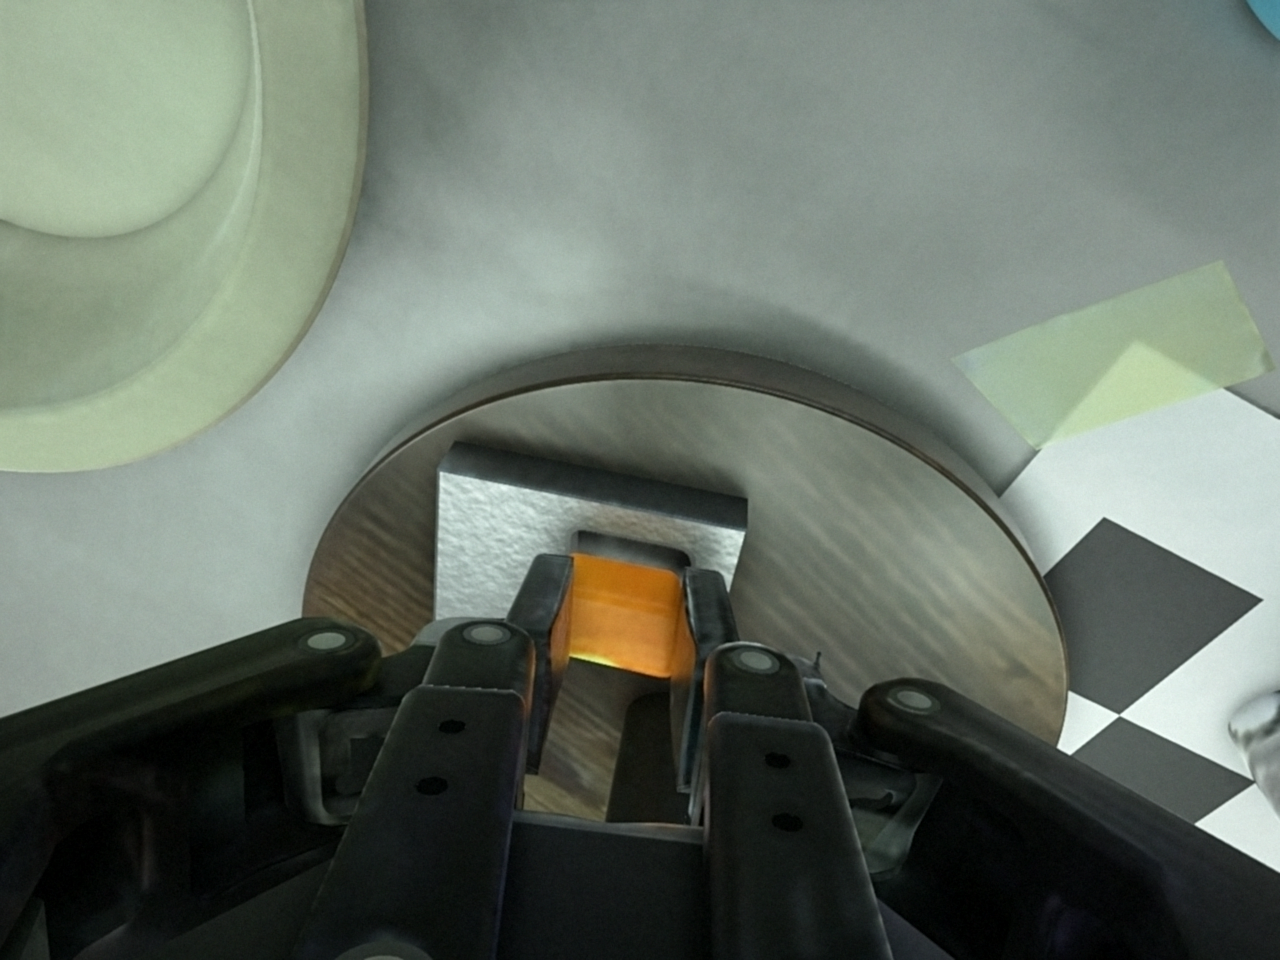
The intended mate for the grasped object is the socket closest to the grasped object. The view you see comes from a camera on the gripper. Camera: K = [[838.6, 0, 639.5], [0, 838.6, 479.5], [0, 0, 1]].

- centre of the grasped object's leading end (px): (623, 594)
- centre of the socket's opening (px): (629, 577)
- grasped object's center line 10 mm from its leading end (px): (615, 627)
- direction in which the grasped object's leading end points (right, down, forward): [0.12, -0.45, 0.89]
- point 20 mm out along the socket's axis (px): (613, 651)
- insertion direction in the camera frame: [0.12, -0.52, 0.84]
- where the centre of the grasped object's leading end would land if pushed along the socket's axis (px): (626, 578)

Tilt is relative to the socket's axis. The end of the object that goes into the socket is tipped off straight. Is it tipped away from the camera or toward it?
away

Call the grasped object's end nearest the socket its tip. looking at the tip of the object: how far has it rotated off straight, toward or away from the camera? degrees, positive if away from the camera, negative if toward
+5°

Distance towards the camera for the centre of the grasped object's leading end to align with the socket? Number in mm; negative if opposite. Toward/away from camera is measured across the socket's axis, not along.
0.5
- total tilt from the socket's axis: 5 degrees
